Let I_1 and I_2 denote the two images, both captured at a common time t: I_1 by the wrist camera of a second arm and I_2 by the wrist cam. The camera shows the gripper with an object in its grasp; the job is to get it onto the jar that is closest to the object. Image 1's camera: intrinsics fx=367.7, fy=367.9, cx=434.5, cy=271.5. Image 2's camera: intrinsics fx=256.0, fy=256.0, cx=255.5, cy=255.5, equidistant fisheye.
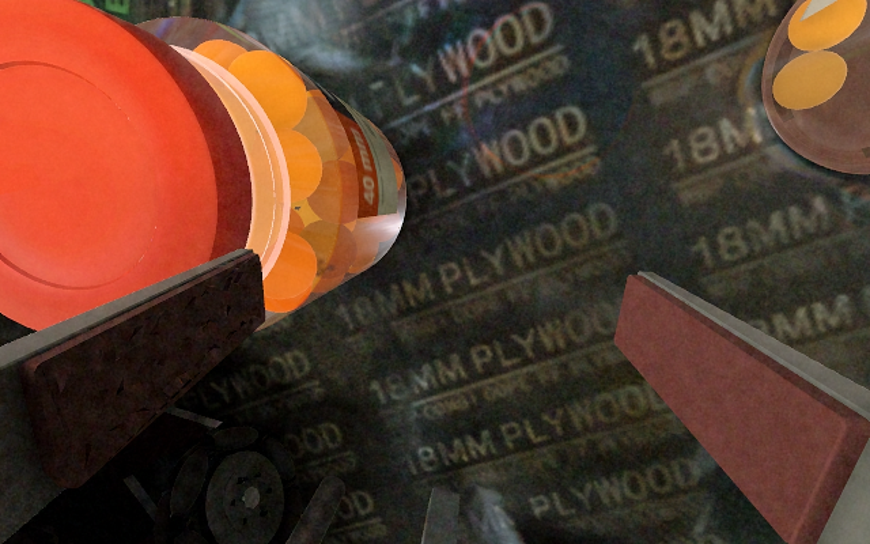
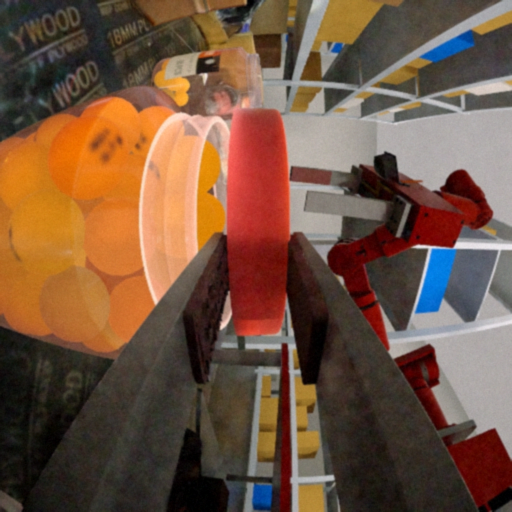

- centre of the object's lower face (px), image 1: (105, 183)
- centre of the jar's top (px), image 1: (127, 187)
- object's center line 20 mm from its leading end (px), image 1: (54, 183)
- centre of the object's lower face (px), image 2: (239, 221)
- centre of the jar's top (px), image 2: (226, 222)
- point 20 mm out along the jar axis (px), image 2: (260, 222)
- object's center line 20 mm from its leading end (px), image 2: (274, 221)
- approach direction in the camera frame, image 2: [-1.00, 0.00, 0.07]
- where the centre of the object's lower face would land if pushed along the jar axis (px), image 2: (225, 222)
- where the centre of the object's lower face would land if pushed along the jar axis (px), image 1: (123, 184)
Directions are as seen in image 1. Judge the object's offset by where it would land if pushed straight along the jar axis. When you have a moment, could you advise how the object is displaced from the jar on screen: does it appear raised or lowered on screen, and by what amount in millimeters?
Raised, 1.3 mm
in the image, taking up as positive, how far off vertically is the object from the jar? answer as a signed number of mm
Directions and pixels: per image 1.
+1.3 mm
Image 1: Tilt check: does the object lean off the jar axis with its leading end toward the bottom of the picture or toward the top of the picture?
up
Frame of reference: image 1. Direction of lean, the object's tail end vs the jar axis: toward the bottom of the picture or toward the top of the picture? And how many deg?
down, 2°
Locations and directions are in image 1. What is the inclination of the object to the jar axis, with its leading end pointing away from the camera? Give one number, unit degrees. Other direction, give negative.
4
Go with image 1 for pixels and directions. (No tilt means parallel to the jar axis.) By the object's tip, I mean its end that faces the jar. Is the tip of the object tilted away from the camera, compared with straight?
Yes
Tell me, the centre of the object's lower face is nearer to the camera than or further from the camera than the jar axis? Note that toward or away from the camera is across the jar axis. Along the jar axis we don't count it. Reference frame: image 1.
further
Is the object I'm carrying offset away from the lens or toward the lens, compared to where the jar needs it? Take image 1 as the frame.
It's offset away from the lens.
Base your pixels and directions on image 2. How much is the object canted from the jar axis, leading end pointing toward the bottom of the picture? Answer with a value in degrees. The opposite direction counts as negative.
0
